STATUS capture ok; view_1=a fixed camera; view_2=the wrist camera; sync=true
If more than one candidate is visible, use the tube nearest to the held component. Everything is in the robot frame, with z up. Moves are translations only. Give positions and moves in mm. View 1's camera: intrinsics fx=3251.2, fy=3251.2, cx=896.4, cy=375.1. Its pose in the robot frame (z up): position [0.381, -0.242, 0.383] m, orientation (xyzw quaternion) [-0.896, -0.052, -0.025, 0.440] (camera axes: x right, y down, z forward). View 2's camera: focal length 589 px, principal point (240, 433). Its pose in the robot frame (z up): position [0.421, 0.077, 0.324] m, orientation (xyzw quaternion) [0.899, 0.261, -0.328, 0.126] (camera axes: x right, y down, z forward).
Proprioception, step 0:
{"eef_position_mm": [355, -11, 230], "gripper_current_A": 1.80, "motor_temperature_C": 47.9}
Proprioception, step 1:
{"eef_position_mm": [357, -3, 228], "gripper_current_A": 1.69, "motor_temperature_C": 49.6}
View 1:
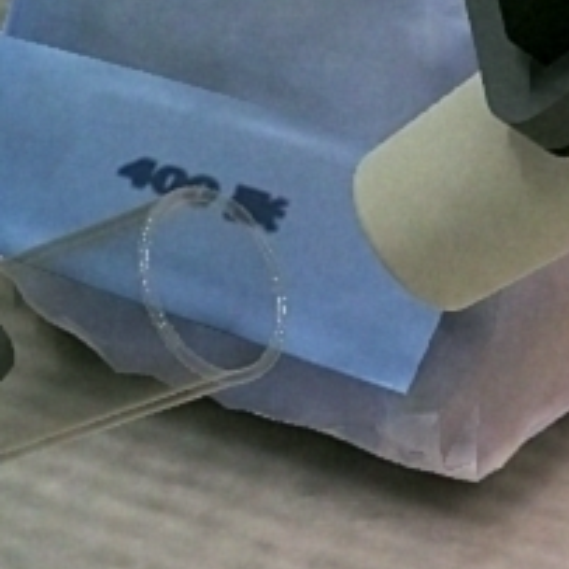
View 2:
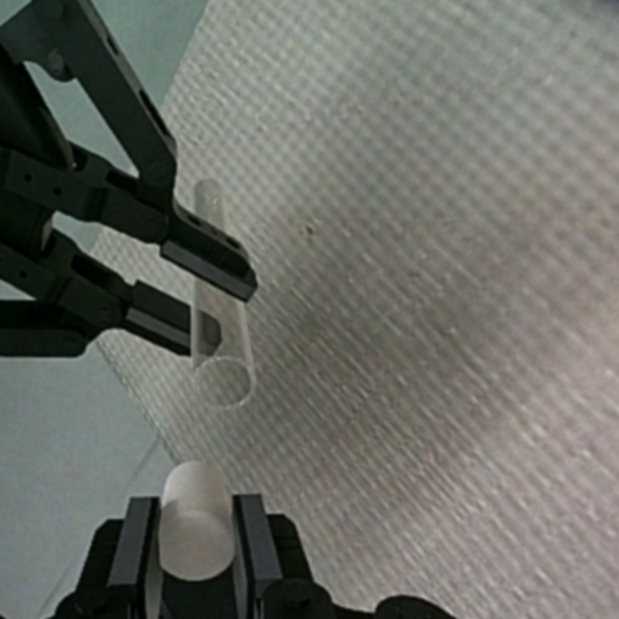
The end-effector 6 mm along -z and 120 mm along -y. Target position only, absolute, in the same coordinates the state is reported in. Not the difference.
[357, -123, 222]
